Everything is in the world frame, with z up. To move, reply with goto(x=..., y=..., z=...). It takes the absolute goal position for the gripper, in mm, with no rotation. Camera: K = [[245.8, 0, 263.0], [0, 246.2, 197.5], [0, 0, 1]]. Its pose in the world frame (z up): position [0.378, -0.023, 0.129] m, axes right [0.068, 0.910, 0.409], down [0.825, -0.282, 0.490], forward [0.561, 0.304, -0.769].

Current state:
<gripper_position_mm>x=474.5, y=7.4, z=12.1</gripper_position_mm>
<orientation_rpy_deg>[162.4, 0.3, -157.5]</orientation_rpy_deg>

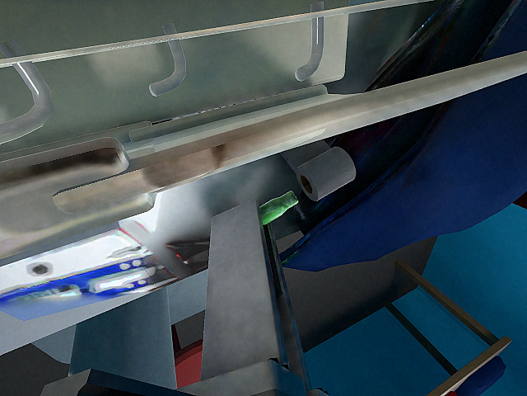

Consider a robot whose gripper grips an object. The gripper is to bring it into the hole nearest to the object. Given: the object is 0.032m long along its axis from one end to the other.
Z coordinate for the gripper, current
12.1 mm
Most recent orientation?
[162.4, 0.3, -157.5]
